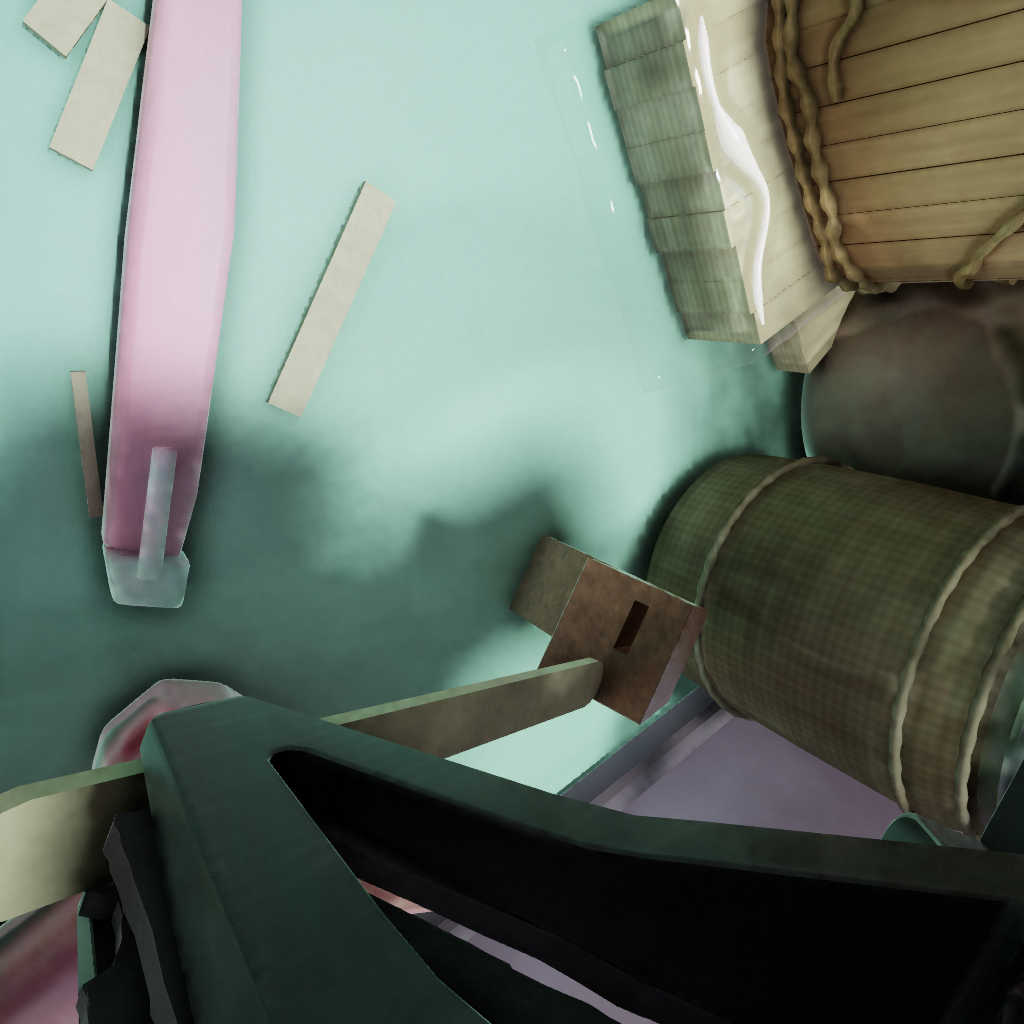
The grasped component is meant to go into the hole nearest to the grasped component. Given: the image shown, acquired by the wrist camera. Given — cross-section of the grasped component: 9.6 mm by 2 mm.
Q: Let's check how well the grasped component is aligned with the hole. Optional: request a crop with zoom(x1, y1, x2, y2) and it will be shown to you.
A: zoom(440, 510, 720, 790)
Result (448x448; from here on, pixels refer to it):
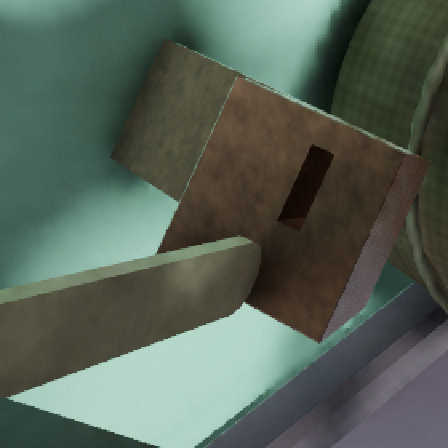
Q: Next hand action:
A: Swing the grasped component's tail end 11 degrees right and 3 degrees up in the image, pivoting on its leading end. Turn it 5 degrees clockwise, as seen from its tail end. Shift the grasped component 7.2 mm right and 10.4 mm up in the image. Then guide it straight in.
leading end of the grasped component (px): (250, 270)
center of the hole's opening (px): (305, 187)
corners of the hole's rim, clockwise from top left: (312, 143), (334, 154), (299, 232), (277, 220)
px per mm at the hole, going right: 7.9
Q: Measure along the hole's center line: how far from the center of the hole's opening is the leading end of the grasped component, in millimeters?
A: Unclear when looking along the axis: roughly 0 to 9 mm. A side view would help.
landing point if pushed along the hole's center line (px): (251, 270)
